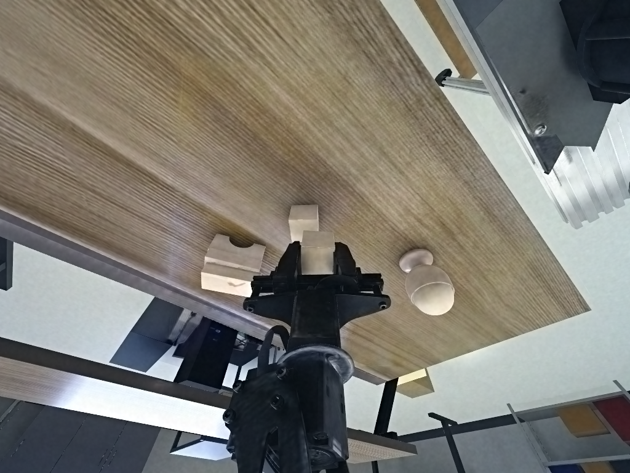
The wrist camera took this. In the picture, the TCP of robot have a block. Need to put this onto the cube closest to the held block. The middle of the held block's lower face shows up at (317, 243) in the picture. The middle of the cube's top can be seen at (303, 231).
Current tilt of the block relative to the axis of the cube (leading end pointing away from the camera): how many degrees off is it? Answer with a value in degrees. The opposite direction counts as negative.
9
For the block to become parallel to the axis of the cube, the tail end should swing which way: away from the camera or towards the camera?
away
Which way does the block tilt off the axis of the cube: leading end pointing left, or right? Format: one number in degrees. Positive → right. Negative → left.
0
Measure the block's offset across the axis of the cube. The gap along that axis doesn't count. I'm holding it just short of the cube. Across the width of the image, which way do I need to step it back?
To the left.
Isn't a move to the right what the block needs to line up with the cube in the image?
No
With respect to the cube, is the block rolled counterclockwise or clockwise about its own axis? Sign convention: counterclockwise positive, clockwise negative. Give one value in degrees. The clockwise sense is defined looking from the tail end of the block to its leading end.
-6
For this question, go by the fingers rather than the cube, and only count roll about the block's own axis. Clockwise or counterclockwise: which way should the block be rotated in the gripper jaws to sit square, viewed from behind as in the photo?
Counterclockwise
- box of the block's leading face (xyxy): [302, 229, 333, 256]
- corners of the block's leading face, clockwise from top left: (303, 229), (333, 231), (330, 256), (302, 255)
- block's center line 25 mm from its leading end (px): (317, 258)
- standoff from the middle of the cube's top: 19.8 mm
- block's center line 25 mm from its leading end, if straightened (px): (317, 261)
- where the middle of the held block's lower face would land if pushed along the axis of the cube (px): (317, 231)
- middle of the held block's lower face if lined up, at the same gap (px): (302, 243)
